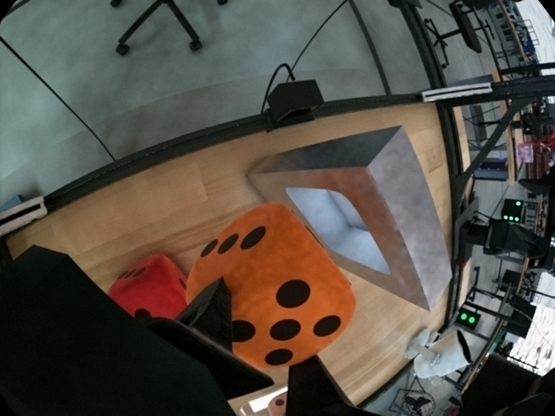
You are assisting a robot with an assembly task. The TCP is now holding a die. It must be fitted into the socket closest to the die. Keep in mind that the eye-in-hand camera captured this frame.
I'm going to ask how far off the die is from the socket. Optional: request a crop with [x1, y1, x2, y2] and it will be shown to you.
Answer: [120, 60, 460, 400]
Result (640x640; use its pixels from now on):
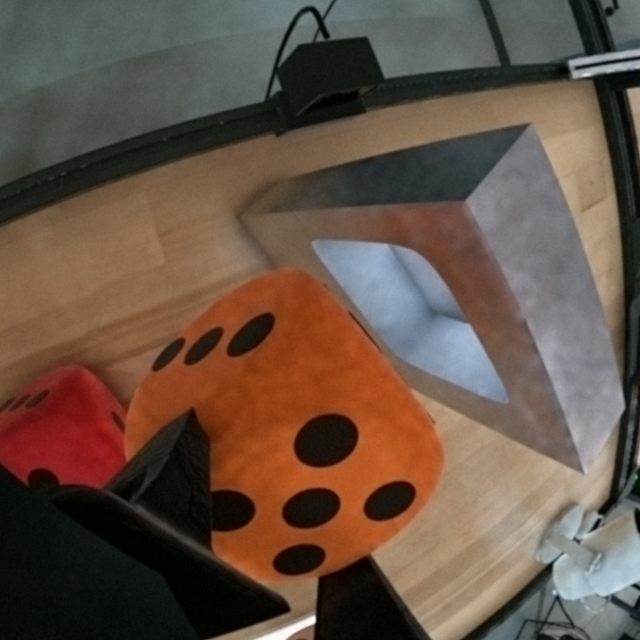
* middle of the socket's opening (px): [405, 319]
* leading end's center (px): [378, 352]
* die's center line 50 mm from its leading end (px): [264, 439]
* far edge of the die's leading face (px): [378, 356]
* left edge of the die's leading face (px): [316, 274]
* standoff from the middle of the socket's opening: 24.1 mm
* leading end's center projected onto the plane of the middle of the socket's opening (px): [423, 302]
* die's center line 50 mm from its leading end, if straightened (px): [274, 460]
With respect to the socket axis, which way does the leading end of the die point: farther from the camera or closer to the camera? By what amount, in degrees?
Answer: closer, 11 deg
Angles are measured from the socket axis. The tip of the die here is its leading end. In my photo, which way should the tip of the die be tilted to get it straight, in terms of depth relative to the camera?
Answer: Away from the camera
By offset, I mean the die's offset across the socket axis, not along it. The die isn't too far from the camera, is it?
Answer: No, it isn't.
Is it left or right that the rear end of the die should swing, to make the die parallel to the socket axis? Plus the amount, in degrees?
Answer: right, 9 deg
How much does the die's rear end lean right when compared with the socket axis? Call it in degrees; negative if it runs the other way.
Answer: -9
